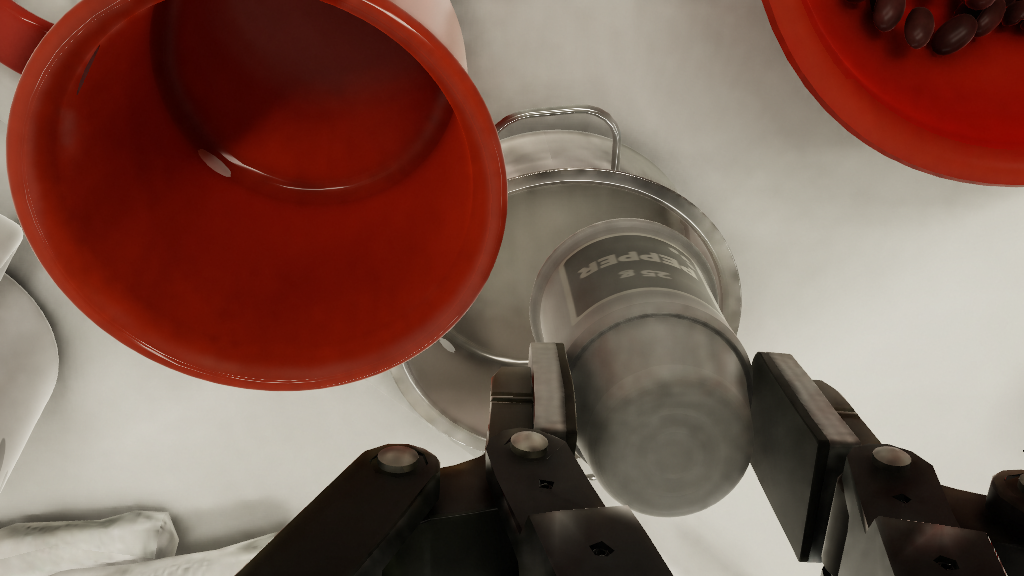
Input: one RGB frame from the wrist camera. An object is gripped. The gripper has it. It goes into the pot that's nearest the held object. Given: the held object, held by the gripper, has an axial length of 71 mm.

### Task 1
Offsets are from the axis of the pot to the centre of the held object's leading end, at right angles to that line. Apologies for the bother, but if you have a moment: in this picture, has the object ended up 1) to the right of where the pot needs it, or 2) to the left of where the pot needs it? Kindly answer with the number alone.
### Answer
1
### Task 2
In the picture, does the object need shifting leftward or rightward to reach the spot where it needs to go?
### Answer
It needs shifting leftward.
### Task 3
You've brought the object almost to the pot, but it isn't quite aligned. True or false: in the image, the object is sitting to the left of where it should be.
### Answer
False
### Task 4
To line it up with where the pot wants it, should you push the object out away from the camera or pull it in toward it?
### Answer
Push out
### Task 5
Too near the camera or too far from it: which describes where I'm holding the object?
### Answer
Too near the camera.
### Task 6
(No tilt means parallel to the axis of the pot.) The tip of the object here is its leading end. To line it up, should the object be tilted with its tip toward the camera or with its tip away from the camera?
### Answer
Tilt it 15° with its tip toward the camera.
